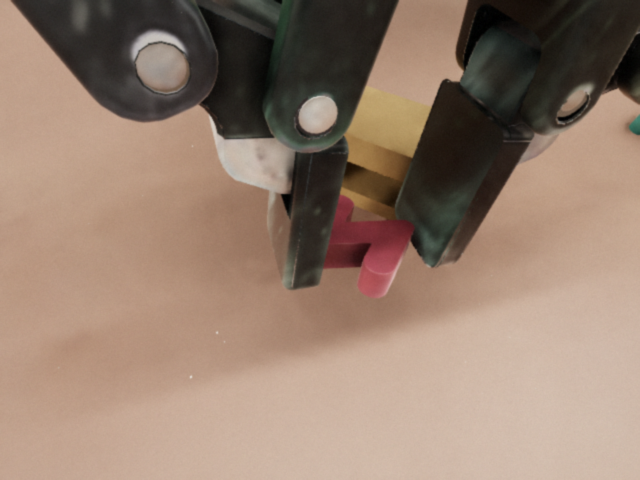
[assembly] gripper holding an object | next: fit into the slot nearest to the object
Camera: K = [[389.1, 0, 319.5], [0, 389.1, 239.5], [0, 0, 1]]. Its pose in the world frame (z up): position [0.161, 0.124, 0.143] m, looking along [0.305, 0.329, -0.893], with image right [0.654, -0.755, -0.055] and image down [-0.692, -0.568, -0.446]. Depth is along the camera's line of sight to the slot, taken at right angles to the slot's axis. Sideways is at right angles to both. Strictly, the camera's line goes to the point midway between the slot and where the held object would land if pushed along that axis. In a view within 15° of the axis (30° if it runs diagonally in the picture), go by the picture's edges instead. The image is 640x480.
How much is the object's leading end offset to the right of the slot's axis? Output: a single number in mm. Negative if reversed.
5.1
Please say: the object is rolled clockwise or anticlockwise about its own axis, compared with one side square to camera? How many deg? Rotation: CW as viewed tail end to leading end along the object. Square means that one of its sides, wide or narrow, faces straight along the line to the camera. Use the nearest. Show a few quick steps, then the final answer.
Across its leading end, its midline runs from (332, 204) to (410, 233)
Square to the camera, that would run from (335, 196) to (407, 240)
So it's rolled about 14° anticlockwise
Answer: 14° anticlockwise
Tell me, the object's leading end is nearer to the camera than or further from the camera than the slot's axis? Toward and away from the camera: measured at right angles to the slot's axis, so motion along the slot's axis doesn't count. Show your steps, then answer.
Leading end at (370, 218), slot at (371, 185)
Gap along the axis ≈ 11.0 mm
Pushed straight in, it lands at (384, 197)
Its miss has a component of 2.3 px further from the camera
Scale that way ≈ 2.81 px/mm
Offset = 2.3 / 2.81 = 0.8 mm
Answer: Further
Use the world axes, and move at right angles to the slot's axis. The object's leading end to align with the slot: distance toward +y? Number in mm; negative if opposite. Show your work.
Move to the right ≈ -5.1 mm, along [0.13, -0.96, -0.25]
Move further from the camera ≈ -0.8 mm, along [-0.39, 0.19, -0.90]
y: -5.1 × -0.96 + -0.8 × 0.19 = 4.7 mm
Answer: 4.7
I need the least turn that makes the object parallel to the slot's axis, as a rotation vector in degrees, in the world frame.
[0, -3, -1]
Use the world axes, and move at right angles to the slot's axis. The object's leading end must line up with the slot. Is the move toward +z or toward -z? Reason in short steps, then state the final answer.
Move to the right ≈ -5.1 mm, along [0.13, -0.96, -0.25]
Move further from the camera ≈ -0.8 mm, along [-0.39, 0.19, -0.90]
z: -5.1 × -0.25 + -0.8 × -0.9 = 2.0 mm
Answer: +z
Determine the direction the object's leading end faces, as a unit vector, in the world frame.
[0.89, 0.24, -0.40]
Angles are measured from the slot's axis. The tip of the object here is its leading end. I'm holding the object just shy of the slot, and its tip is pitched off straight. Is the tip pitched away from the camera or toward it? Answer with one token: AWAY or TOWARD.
AWAY
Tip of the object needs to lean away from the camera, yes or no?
No
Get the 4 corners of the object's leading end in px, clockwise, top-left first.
(334, 191), (415, 221), (406, 245), (330, 215)
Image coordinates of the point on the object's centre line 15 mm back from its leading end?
(350, 251)
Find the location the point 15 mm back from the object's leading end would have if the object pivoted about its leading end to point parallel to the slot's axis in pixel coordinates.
(348, 252)
